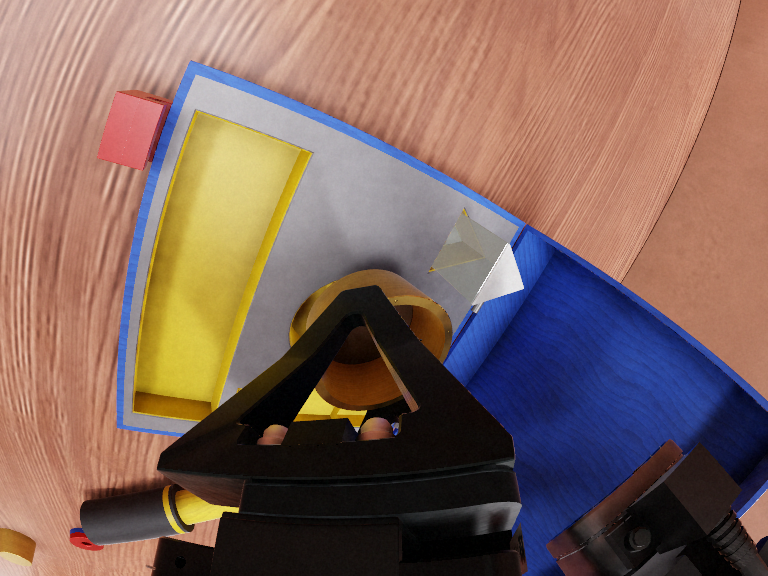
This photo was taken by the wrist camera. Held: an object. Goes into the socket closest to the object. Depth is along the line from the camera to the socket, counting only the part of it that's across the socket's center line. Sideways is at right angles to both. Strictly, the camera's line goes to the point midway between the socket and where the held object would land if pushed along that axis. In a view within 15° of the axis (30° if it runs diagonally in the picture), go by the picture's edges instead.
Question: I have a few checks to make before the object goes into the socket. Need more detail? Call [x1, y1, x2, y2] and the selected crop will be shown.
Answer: [170, 110, 510, 450]
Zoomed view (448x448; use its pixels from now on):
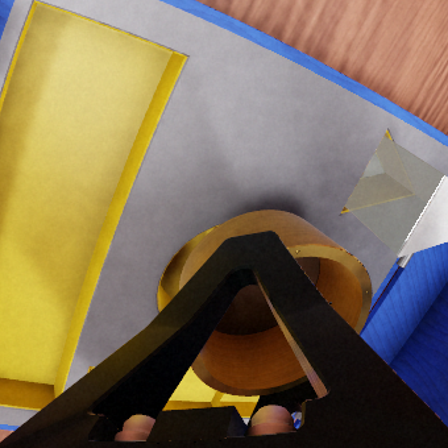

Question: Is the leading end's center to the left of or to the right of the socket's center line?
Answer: Right

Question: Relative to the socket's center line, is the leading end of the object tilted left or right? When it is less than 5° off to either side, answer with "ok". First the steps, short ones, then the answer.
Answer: Leading end at [254, 276]
10 mm back along its center line: [265, 295]
If it were straight, that would be at [265, 295]
The difference has a component of 0.7 px left
At about 3.22 px/mm, that's 0.7 / 3.22 = 0.2 mm
Its back end leans asin(0.2 / 10) = 1° that way, so its leading end points right
Answer: ok

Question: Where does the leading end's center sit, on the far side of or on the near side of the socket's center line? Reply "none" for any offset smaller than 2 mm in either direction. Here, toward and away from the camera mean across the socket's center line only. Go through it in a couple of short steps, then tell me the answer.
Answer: Leading end at [254, 276], socket at [234, 288]
Gap along the axis ≈ 17.6 mm
Pushed straight in, it lands at [236, 248]
Its miss has a component of 34.2 px to the near side
Scale that way ≈ 2.08 px/mm
Offset = 34.2 / 2.08 = 16.4 mm
Answer: Near side
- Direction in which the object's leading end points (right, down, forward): [-0.38, -0.52, 0.76]
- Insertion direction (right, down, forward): [-0.40, -0.51, 0.76]
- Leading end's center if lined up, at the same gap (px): [251, 318]
